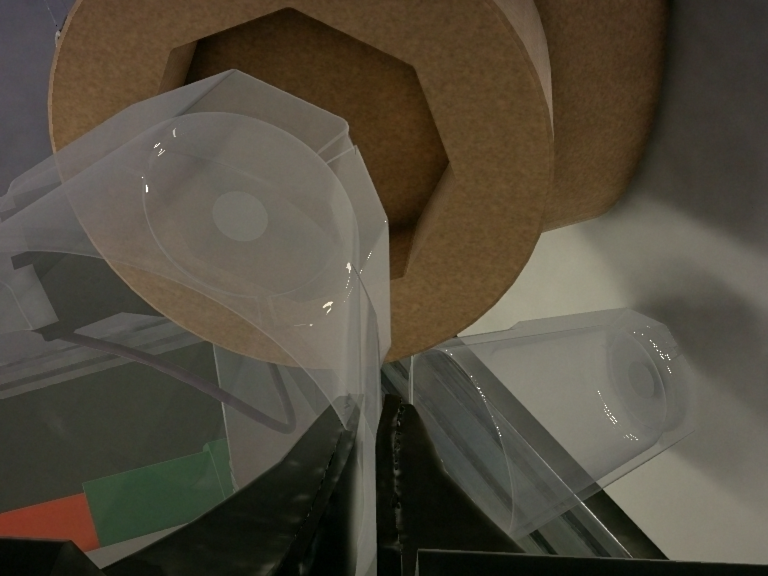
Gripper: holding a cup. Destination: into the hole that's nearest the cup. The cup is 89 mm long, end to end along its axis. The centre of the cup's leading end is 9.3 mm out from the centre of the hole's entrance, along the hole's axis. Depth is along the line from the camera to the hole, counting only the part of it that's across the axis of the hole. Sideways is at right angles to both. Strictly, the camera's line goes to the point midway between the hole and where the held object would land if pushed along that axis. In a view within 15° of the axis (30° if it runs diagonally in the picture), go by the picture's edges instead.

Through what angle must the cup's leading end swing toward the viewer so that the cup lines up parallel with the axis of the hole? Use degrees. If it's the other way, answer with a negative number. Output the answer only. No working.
1.5

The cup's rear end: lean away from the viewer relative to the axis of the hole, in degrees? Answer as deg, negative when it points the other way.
-1.5

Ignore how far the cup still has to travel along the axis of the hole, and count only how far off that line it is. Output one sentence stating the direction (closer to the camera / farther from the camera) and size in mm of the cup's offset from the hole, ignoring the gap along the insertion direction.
The cup is 10.2 mm farther from the camera.

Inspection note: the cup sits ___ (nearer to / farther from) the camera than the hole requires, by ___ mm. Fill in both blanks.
Farther from, 10.2 mm

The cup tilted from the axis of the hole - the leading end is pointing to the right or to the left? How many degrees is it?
Left, 0.5 deg
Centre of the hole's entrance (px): (294, 169)
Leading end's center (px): (244, 208)
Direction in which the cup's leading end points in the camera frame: [0.11, -0.53, 0.84]
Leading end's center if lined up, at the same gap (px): (285, 187)
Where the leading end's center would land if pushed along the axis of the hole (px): (254, 190)
